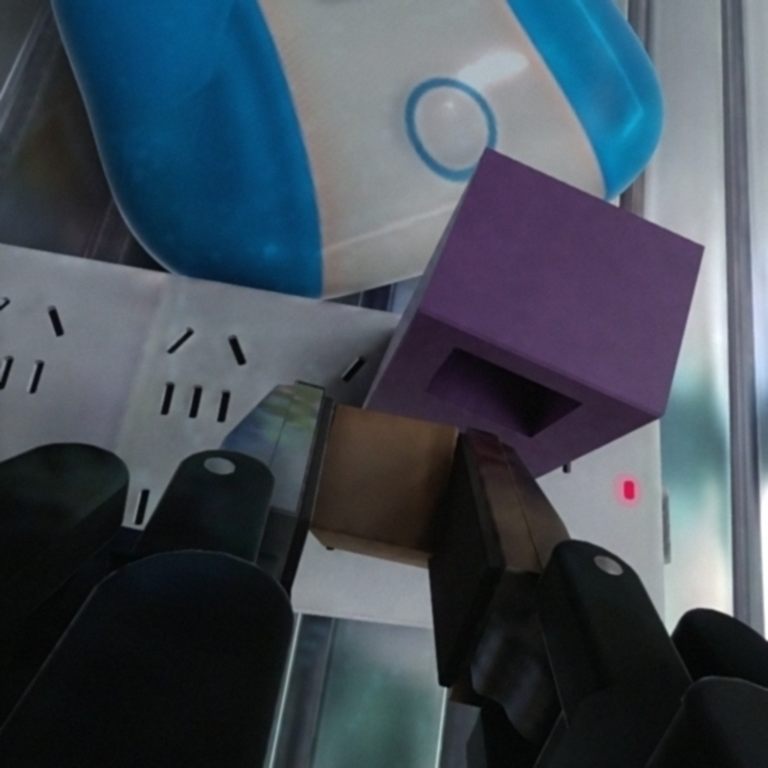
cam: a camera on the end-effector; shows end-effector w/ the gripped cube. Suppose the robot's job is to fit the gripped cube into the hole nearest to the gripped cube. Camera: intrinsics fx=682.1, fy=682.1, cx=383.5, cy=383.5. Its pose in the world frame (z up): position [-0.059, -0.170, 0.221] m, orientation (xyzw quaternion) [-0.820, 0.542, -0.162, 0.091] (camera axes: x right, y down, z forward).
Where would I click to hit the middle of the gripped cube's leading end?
(398, 433)
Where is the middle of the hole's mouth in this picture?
(496, 396)
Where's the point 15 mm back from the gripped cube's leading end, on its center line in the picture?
(378, 521)
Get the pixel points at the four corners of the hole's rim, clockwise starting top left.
(455, 346), (584, 403), (530, 438), (422, 390)
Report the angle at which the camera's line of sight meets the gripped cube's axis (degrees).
72.9 degrees
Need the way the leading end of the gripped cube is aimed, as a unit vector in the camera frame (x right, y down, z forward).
[0.22, -0.91, 0.36]
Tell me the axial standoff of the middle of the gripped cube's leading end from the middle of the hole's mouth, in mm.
9.8 mm
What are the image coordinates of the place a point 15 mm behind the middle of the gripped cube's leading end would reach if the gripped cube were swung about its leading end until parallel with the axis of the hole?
(365, 516)
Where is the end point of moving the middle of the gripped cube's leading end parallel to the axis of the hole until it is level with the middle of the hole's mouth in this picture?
(418, 383)
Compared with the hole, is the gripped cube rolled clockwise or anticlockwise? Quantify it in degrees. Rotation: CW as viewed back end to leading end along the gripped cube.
Anticlockwise, 14.0 degrees
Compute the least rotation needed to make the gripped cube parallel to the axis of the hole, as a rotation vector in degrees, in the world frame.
[0, 0, -9]
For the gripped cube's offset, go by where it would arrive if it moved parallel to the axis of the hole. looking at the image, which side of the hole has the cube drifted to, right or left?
left
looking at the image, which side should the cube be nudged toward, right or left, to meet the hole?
right
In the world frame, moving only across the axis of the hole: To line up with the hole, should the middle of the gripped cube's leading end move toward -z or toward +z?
+z
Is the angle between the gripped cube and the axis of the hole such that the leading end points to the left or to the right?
Left
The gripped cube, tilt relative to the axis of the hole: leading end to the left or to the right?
Left
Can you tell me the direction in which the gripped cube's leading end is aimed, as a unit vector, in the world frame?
[0.99, 0.15, 0.00]
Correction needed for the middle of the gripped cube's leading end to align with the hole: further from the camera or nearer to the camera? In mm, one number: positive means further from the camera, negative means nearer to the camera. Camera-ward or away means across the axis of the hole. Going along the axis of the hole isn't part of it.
-6.2
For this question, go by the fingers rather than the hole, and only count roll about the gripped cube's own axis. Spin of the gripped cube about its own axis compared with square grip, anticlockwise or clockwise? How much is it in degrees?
Anticlockwise, 14.0 degrees
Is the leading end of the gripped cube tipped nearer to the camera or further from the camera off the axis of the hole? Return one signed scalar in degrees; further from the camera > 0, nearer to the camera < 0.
-1.3
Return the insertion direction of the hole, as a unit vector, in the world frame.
[1.00, 0.00, 0.00]
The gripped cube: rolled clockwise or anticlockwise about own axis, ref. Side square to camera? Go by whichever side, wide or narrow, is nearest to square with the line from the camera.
Anticlockwise
